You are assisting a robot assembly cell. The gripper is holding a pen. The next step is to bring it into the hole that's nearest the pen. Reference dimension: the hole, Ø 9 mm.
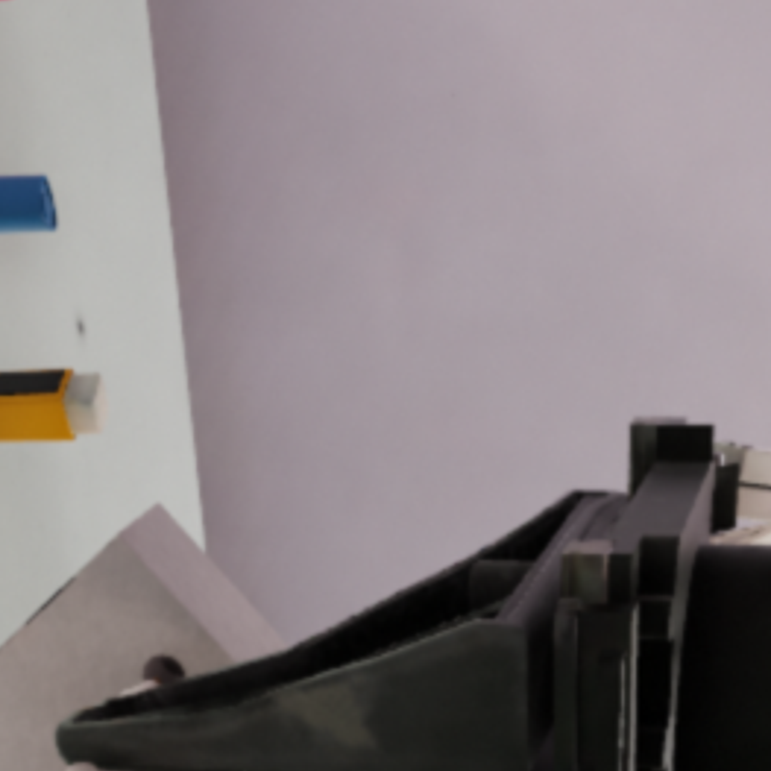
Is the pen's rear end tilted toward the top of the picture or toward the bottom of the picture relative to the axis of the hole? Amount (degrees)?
Can't tell exactly from this view: somewhere between 18° up and 36° down. I'd look again from closer, or from another side.

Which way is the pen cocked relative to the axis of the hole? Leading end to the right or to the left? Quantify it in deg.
Can't tell exactly from this view: probably between 14° left and 40° right. A closer look or another angle would help.

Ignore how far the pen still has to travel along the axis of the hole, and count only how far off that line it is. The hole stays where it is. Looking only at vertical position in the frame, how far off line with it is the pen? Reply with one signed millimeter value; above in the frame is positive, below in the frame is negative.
+2.0 mm

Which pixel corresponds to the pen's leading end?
(156,682)

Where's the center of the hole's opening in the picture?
(164,676)

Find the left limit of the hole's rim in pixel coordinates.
(142,676)

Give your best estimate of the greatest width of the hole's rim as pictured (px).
45 px

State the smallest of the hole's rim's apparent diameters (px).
40 px

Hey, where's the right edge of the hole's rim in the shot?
(185,677)

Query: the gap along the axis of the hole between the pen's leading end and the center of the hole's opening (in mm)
10.2 mm

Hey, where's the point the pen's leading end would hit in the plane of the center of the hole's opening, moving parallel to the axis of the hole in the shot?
(168,667)
